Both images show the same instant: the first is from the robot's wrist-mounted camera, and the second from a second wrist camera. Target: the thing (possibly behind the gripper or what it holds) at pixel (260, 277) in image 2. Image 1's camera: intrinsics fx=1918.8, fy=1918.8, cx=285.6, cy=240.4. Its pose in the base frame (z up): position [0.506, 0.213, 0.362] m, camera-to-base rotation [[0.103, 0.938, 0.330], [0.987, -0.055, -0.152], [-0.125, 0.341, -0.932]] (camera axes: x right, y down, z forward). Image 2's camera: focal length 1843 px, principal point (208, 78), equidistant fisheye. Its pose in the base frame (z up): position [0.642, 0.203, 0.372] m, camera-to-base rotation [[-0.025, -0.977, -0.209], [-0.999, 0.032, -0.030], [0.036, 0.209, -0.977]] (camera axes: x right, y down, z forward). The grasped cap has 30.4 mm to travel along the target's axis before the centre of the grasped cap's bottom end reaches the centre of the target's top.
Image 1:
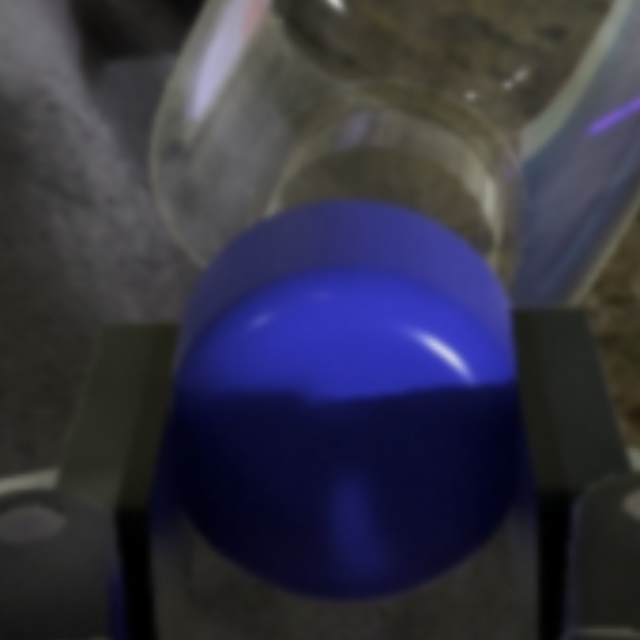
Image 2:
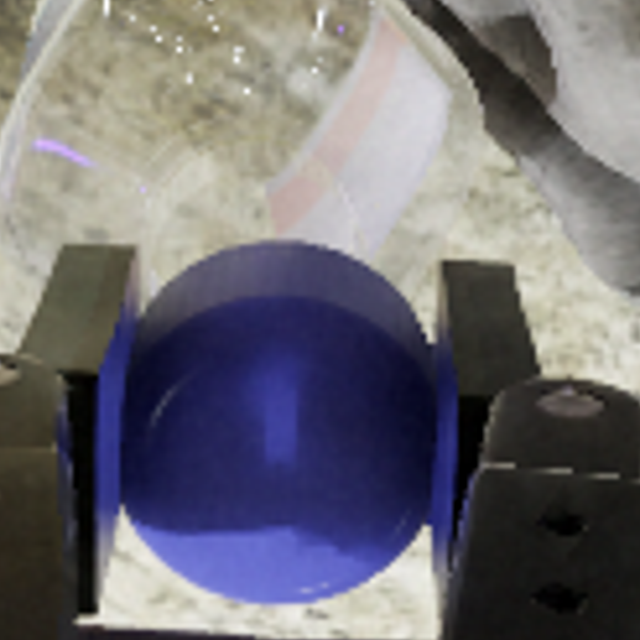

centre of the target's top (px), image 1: (376, 260)
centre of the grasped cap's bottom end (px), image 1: (348, 360)
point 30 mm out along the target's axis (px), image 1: (349, 375)
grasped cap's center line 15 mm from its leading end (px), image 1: (345, 432)
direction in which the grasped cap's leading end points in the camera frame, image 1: [0.04, -0.34, 0.94]
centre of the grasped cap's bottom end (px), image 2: (279, 390)
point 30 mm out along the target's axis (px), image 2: (279, 372)
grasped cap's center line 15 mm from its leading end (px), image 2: (277, 450)
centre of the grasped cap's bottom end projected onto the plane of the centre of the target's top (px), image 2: (259, 291)
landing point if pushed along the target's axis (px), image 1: (375, 245)
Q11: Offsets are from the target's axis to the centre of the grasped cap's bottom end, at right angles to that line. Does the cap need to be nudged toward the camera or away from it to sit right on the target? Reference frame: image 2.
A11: Toward it
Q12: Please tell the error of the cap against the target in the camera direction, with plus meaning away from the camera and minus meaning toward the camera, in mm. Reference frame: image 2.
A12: +2 mm
